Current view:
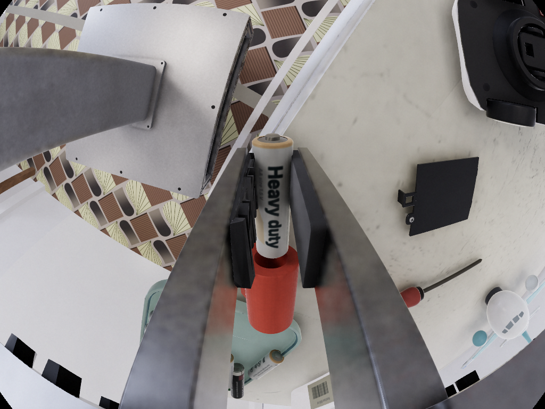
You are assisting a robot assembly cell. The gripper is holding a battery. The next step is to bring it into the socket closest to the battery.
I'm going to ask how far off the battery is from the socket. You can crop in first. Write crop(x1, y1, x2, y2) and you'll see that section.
crop(190, 120, 360, 290)
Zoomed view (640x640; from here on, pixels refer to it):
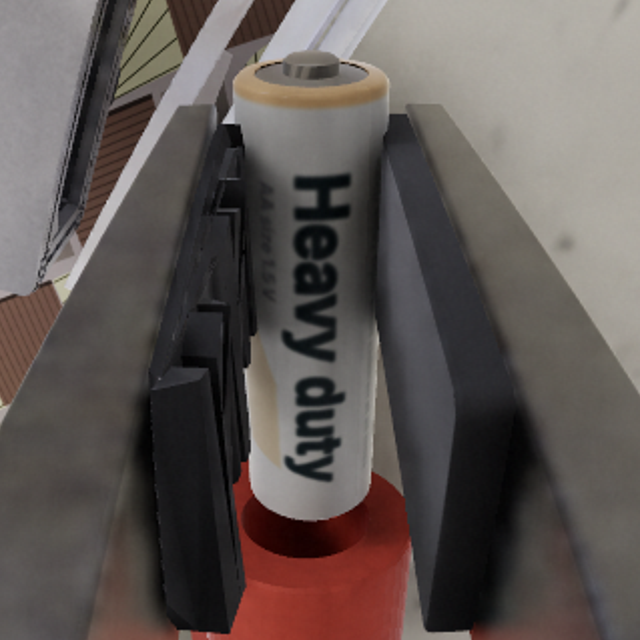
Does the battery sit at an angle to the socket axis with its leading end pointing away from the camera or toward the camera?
Away
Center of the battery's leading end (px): [310, 483]
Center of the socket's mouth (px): [305, 516]
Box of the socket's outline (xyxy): [241, 478, 369, 558]
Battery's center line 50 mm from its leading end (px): [311, 60]
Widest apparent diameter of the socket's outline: 128 px
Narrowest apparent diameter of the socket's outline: 79 px
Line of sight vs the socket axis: 51 degrees
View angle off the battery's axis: 48 degrees
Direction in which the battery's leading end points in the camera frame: [0.00, 0.86, 0.51]
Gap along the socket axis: 5.1 mm
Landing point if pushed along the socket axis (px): [310, 517]
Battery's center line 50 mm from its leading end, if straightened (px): [315, 51]
